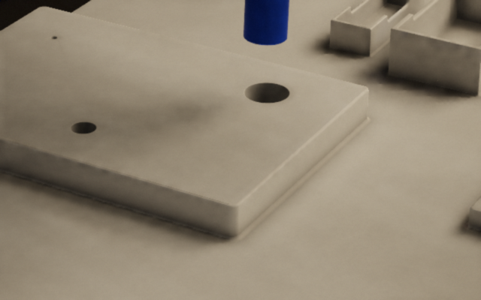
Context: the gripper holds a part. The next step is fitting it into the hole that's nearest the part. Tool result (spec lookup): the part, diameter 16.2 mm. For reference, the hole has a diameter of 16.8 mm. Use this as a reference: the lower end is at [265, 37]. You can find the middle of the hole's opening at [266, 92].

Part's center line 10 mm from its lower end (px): [266, 12]
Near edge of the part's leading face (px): [265, 45]
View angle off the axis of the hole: 63.4°
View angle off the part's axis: 68.9°
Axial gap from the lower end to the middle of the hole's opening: 23.8 mm
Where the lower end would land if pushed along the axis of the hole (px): [264, 95]

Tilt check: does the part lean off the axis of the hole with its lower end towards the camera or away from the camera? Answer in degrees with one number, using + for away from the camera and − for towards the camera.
-3.8

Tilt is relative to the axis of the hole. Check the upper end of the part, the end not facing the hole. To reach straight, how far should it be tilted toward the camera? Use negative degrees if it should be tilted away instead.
3.8°

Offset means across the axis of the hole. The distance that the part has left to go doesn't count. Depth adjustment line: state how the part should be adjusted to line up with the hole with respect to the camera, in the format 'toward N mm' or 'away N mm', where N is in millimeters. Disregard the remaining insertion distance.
away 2.4 mm

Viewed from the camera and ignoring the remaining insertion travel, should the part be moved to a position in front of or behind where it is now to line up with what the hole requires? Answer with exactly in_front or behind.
behind
